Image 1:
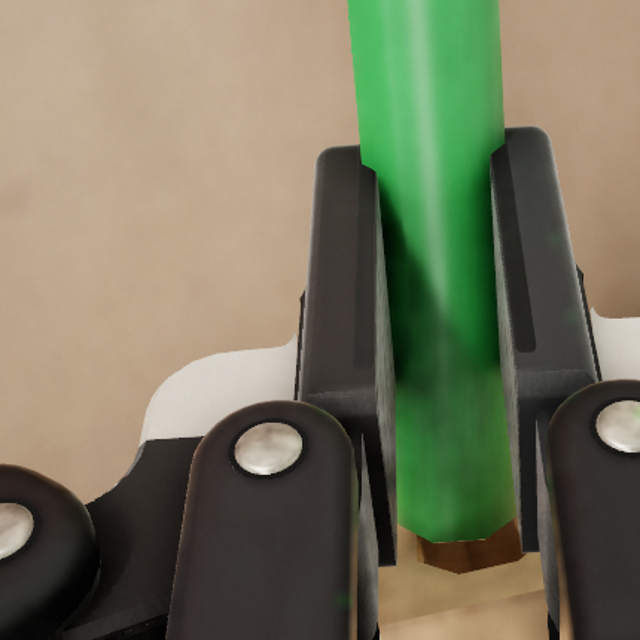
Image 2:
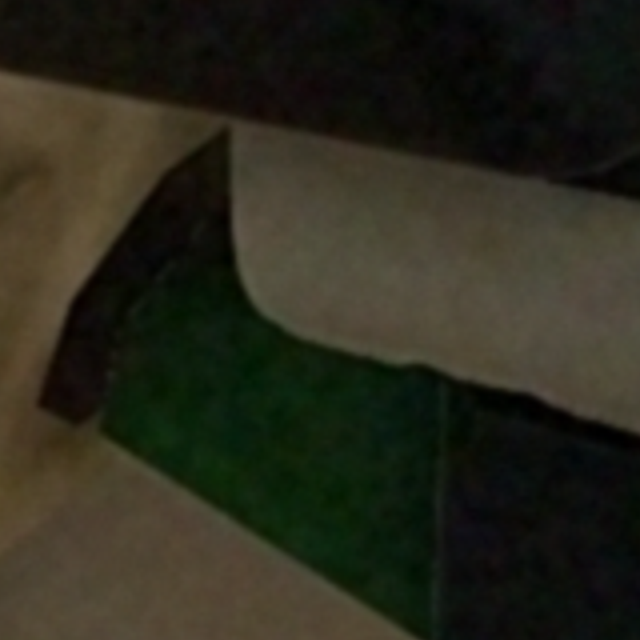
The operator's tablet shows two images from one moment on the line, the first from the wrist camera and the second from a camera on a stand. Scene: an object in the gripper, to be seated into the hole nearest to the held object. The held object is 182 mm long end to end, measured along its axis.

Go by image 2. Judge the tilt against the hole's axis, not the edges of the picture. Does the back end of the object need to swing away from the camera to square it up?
Yes
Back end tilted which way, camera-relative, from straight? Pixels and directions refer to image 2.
Toward the camera.
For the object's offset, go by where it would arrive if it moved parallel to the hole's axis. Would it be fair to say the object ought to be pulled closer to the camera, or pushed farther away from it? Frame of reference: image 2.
pulled
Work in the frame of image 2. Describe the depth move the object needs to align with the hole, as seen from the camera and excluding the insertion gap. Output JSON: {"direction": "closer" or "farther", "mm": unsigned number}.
{"direction": "closer", "mm": 3.9}
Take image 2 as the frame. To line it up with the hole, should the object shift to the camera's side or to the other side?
the camera's side
